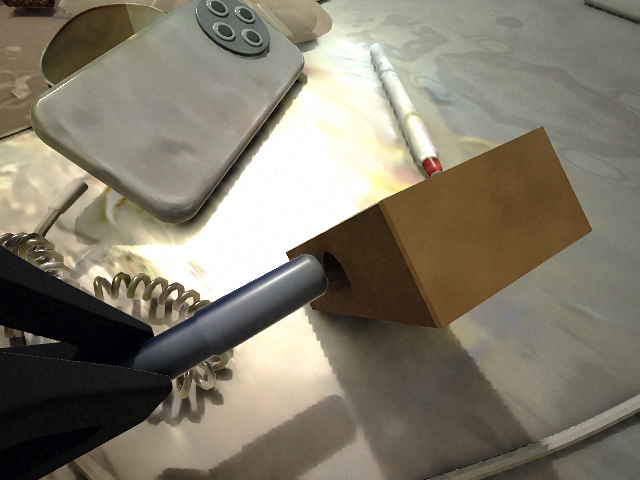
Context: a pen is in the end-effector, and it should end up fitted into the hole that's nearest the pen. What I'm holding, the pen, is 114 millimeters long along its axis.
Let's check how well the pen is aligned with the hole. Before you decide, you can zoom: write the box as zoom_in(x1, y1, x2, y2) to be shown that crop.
zoom_in(140, 120, 410, 390)
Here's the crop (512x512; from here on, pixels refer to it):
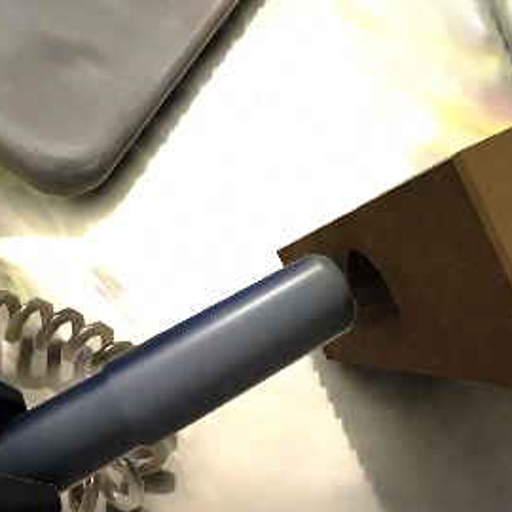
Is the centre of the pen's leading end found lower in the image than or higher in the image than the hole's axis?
higher
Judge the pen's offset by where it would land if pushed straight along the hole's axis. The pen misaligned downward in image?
No
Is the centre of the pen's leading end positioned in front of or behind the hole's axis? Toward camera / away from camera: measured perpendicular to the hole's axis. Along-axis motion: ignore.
behind
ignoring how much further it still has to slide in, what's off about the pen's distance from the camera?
it's too far
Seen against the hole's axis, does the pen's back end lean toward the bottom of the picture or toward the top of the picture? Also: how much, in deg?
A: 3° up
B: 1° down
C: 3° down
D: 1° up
C
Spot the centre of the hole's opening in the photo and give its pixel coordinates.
[374, 298]
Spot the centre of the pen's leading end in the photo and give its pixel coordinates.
[340, 284]
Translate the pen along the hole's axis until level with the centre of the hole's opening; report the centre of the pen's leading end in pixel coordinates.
[354, 277]
